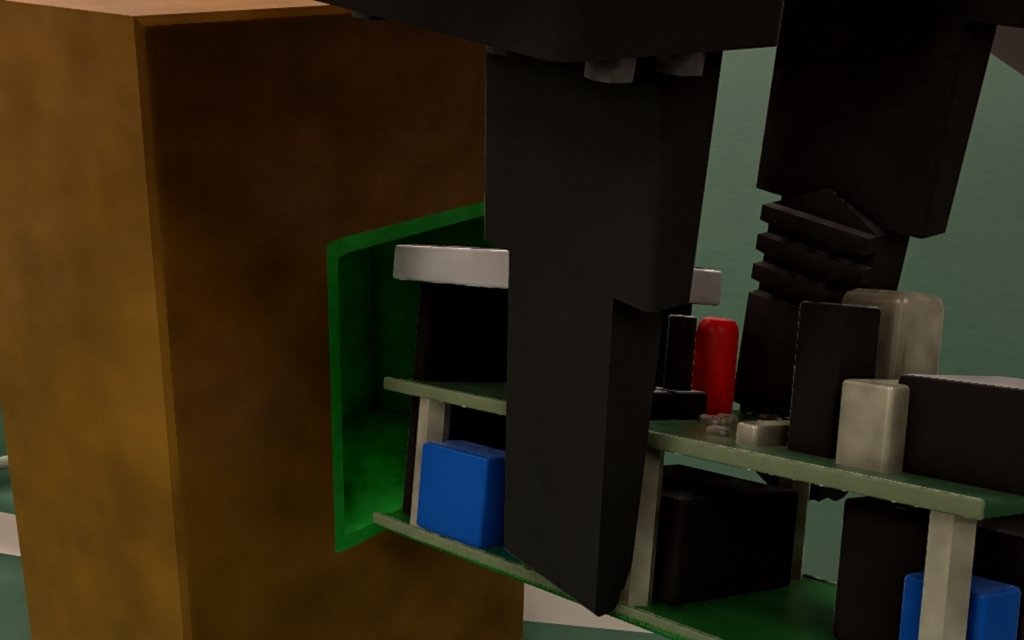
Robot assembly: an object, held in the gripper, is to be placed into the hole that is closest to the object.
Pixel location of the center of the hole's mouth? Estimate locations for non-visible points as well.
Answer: [430, 367]

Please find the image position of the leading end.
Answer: [476, 384]

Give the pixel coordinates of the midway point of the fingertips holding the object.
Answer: [687, 515]

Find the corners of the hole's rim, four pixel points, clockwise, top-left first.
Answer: [337, 255], [509, 208], [503, 455], [345, 537]

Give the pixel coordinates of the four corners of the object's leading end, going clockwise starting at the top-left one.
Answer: [393, 242], [569, 260], [548, 509], [371, 524]

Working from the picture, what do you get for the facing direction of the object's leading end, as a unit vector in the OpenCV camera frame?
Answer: [-0.64, -0.08, 0.76]

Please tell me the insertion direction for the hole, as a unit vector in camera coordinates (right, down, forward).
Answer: [-0.78, -0.23, 0.59]

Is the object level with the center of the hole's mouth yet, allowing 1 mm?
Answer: no

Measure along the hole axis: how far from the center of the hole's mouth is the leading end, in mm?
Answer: 10 mm

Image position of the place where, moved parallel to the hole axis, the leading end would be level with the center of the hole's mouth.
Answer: [428, 368]

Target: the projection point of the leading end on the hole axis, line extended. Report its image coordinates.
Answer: [478, 383]

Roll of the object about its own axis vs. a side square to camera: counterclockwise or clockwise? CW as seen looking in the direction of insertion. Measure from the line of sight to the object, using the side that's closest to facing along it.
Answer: counterclockwise

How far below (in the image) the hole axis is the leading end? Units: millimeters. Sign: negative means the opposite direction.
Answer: 0

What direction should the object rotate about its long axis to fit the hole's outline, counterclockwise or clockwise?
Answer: counterclockwise

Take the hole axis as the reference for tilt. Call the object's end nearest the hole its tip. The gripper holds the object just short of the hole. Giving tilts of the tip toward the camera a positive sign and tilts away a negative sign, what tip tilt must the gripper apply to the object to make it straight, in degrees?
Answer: +15°

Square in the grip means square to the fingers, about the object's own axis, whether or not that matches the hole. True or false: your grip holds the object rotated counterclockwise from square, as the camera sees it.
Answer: False

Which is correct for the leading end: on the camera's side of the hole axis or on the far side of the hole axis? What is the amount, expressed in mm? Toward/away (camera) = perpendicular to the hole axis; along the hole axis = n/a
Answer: 0 mm

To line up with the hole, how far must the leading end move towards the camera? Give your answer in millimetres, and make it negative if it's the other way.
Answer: 0

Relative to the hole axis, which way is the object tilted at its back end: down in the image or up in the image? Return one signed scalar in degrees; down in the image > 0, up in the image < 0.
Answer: -5

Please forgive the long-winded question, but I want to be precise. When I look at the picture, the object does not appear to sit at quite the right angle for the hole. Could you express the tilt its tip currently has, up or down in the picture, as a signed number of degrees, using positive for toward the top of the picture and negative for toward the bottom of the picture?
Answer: -5°
